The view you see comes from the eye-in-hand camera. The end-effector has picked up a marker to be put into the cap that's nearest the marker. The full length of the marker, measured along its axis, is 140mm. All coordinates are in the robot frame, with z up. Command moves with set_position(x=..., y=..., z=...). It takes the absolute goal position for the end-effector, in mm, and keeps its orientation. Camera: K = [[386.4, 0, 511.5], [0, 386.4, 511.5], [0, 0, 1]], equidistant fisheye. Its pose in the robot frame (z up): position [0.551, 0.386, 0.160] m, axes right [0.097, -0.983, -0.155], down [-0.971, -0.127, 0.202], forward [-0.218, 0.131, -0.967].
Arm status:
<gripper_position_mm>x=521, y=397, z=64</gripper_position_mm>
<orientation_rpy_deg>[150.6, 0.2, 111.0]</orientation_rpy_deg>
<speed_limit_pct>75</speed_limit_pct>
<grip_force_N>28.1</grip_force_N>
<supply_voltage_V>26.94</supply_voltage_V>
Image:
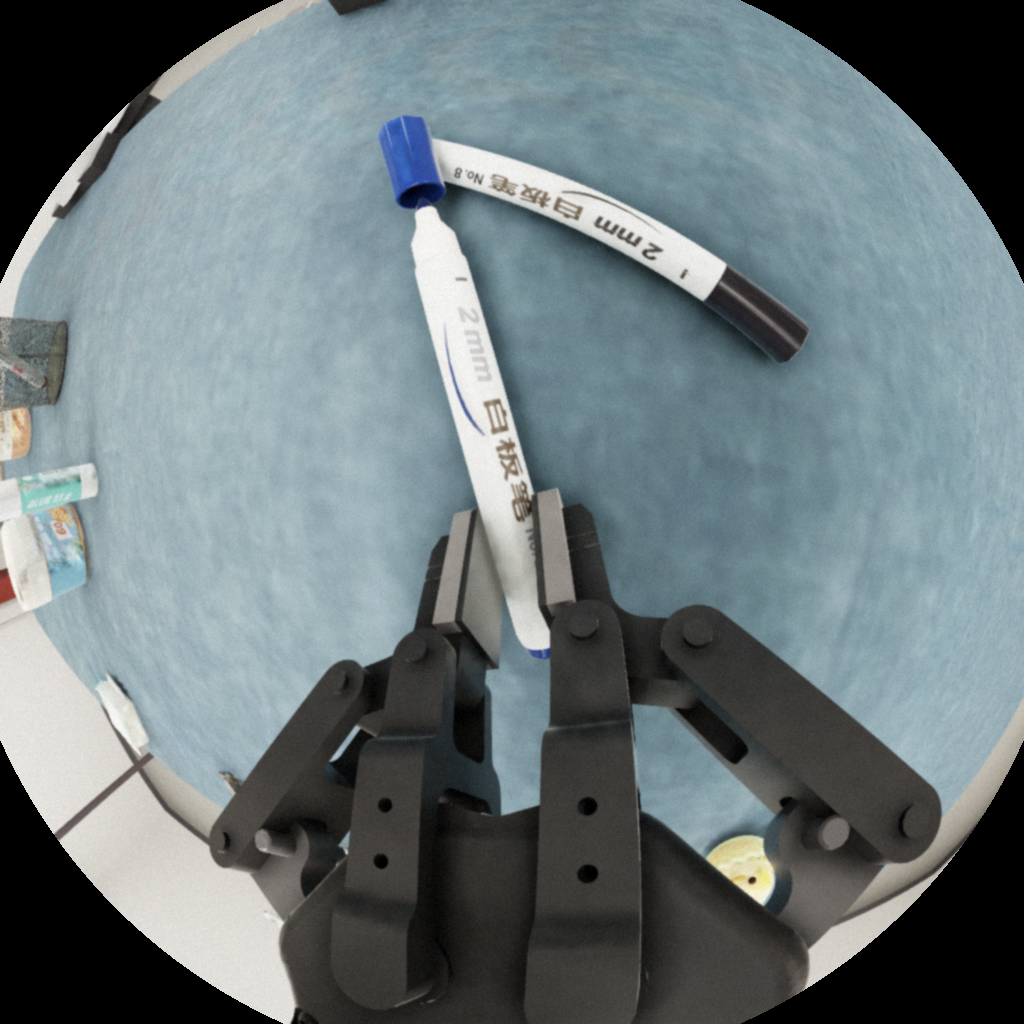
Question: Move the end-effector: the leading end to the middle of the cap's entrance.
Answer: set_position(x=521, y=397, z=66)
